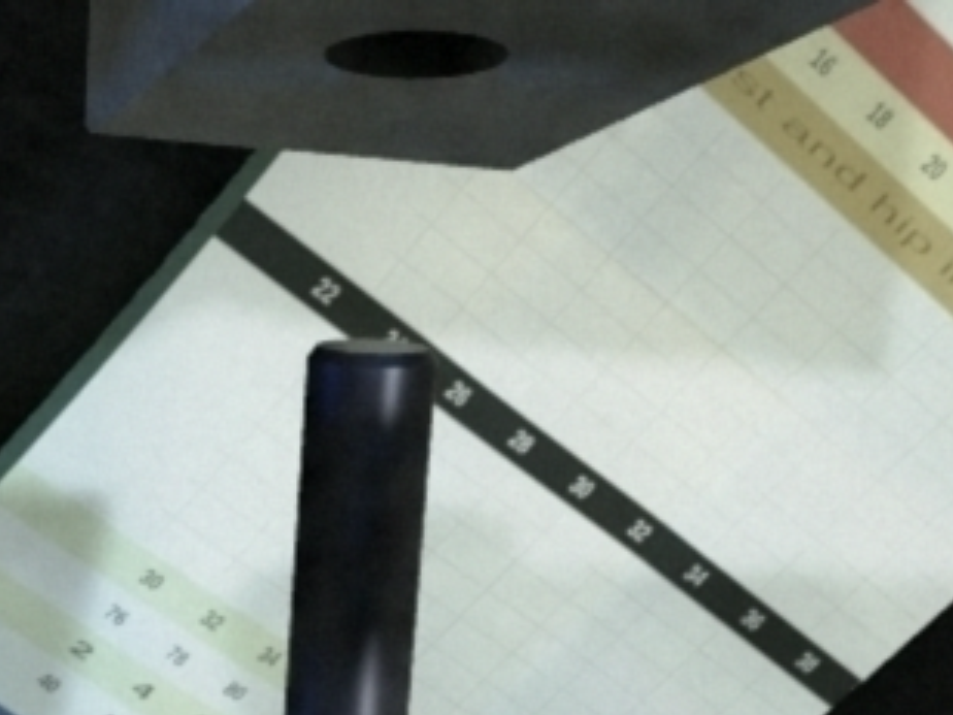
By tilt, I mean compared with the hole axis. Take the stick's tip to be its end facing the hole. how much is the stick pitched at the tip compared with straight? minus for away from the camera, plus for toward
+15°
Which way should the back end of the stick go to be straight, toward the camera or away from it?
Toward the camera, by 15°.
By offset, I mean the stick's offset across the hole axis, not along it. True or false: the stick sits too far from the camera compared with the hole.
True
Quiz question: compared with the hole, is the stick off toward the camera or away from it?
Away from it
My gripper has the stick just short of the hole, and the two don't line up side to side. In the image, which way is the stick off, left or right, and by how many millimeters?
Left, 1.7 mm
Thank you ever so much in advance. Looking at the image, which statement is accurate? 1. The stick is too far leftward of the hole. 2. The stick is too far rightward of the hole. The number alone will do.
1
